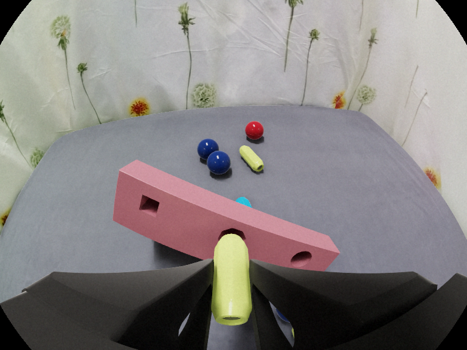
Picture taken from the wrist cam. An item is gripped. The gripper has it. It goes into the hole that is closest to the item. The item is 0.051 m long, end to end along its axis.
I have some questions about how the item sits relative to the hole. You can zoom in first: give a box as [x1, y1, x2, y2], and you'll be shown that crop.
[130, 140, 340, 350]
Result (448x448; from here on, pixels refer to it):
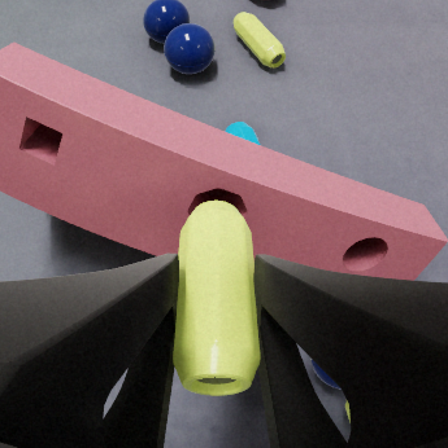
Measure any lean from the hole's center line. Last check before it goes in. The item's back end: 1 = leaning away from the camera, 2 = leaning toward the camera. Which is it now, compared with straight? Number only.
1
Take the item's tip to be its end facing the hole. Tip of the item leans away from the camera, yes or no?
No
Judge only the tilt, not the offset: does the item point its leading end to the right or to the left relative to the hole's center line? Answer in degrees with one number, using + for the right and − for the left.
0
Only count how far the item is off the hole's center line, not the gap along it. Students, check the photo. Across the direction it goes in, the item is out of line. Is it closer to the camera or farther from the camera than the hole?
Closer
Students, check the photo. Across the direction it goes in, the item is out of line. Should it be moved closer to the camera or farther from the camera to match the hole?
Farther
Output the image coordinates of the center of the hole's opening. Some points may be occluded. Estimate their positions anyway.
[217, 212]
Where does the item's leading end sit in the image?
[215, 217]
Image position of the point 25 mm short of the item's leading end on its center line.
[216, 287]
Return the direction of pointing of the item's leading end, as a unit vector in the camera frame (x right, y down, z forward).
[-0.01, -0.40, 0.91]
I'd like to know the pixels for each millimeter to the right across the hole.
3.0
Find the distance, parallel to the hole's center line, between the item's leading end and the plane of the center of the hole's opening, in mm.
15.8 mm
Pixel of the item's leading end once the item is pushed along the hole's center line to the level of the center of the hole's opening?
[215, 185]
